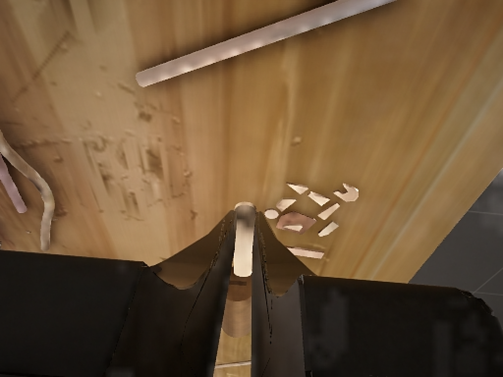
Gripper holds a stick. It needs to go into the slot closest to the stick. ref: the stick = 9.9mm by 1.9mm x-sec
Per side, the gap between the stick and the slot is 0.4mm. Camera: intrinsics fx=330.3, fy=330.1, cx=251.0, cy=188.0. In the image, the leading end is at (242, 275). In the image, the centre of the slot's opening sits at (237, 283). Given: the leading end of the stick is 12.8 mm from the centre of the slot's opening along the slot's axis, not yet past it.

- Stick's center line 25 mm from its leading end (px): (243, 249)
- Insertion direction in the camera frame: [-0.04, 0.70, 0.71]
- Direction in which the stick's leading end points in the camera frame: [-0.05, 0.70, 0.71]
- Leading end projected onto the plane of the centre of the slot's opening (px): (242, 286)

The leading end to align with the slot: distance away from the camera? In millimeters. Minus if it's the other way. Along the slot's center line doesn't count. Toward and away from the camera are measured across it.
2.3

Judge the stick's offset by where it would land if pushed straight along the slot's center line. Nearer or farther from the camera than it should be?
nearer
